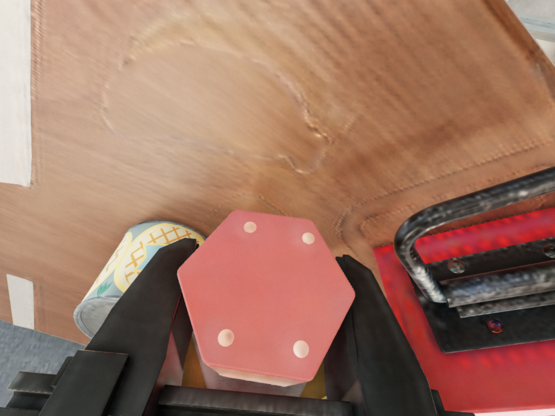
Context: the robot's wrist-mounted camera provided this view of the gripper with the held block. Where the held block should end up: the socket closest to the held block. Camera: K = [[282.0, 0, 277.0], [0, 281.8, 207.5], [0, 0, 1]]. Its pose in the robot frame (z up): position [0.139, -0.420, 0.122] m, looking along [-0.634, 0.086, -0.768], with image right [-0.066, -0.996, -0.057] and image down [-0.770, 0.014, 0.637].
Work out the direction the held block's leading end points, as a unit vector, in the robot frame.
[-0.94, 0.17, -0.28]

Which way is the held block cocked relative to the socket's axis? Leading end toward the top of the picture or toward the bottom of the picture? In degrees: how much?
3 deg up

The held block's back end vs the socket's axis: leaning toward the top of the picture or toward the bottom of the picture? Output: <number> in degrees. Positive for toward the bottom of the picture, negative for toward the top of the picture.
3

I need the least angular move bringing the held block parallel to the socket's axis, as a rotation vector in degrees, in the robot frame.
[1, 3, -1]
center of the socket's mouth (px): [260, 320]
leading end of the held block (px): [260, 319]
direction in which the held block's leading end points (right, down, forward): [-0.09, 0.55, 0.83]

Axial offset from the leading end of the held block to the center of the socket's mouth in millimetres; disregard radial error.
Unclear from nearly end-on: about 0 to 9 mm. A side view would settle it.
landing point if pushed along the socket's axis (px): [260, 321]
